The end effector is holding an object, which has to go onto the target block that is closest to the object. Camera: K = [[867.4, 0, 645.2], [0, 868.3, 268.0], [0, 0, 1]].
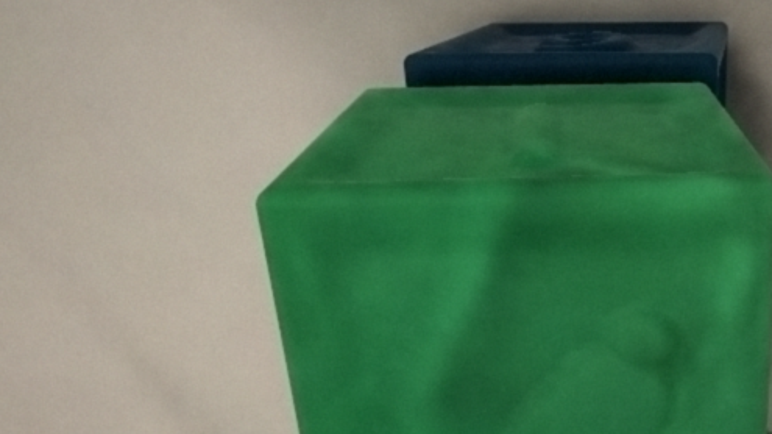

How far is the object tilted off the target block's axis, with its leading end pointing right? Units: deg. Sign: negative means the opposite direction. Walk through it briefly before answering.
Leading end at [546, 241]
50 mm back along its center line: [535, 398]
If it were straight, that would be at [450, 389]
The difference has a component of 82.9 px right
At about 8.3 px/mm, that's 82.9 / 8.3 = 10.0 mm
Its rear end leans asin(10.0 / 50) = 12° that way, so its leading end points left
=> -12
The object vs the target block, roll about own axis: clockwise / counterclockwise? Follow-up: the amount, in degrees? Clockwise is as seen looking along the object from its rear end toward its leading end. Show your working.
Across its leading end, its midline runs from [383, 247] to [705, 236]
Matched to the target block, that would run from [383, 249] to [705, 234]
So it's rolled about 1° clockwise
=> clockwise, 1°
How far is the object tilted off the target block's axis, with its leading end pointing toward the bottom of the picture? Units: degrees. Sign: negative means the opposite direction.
-1
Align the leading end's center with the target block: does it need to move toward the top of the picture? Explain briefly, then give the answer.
Leading end at [546, 241], target block at [562, 208]
Gap along the axis ≈ 11.0 mm
Pushed straight on, it lands at [560, 220]
Its miss has a component of 12.3 px toward the bottom of the picture
Scale that way ≈ 5.24 px/mm
Offset = 12.3 / 5.24 = 2.3 mm
=> yes
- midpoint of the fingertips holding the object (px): [545, 295]
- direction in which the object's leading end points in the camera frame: [-0.08, -0.40, 0.91]
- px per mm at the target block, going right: 5.4
